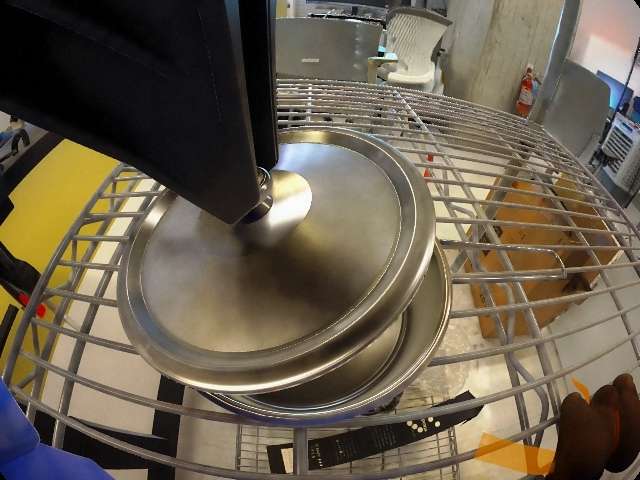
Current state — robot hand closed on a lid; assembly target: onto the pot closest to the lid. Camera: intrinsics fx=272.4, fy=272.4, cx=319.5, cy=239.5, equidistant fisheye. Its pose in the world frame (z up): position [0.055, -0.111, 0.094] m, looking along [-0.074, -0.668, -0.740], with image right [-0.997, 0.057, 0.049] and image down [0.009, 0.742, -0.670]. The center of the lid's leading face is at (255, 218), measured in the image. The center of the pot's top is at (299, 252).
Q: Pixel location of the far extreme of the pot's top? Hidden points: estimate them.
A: (285, 165)

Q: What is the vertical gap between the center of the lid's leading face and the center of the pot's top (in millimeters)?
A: 9.9

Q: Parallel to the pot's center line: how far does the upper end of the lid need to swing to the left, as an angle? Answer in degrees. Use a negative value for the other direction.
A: -13

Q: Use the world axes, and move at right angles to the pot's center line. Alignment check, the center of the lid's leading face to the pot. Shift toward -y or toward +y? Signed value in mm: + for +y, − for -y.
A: 4.8

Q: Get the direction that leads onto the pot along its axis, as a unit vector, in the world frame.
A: [0.00, 0.00, -1.00]

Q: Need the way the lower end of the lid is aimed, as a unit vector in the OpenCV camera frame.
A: [0.18, 0.64, 0.75]

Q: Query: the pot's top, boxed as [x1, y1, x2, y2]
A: [145, 164, 451, 425]

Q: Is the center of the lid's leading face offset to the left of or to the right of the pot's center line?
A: left

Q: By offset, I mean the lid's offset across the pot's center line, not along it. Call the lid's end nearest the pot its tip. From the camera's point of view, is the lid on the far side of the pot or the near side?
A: The far side

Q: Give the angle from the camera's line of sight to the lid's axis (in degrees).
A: 51

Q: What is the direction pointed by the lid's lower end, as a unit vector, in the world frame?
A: [-0.23, -0.02, -0.97]

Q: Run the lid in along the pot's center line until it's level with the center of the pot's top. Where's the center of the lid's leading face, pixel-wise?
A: (259, 240)
